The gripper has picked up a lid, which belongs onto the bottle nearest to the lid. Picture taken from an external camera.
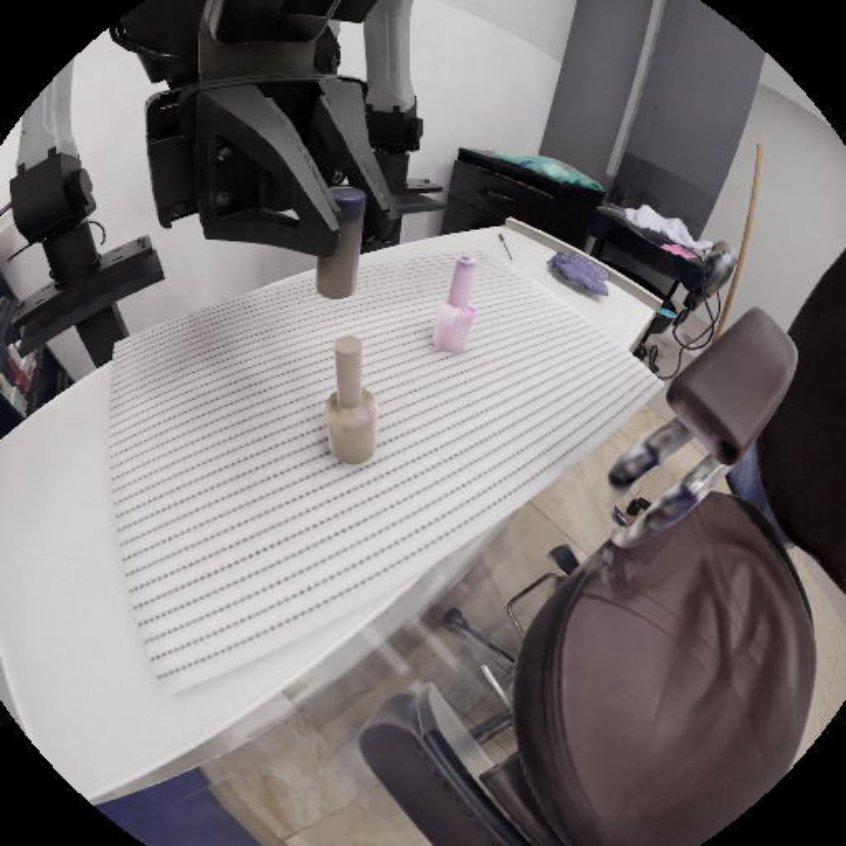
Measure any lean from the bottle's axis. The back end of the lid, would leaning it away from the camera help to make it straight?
Yes
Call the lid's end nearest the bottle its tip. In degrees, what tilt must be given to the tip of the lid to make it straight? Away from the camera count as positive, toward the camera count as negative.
-6°
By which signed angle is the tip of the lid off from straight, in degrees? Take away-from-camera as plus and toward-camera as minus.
+6°
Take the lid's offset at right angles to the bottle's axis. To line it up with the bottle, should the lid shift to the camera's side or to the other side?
the camera's side
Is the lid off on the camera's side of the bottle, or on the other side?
the other side
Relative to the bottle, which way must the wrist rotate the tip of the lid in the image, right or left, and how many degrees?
Right, 4 degrees
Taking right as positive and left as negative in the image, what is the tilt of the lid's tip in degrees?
-4°
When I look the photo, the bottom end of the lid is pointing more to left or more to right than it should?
left
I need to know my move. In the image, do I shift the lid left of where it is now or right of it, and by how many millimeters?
Right of it, 4.5 mm
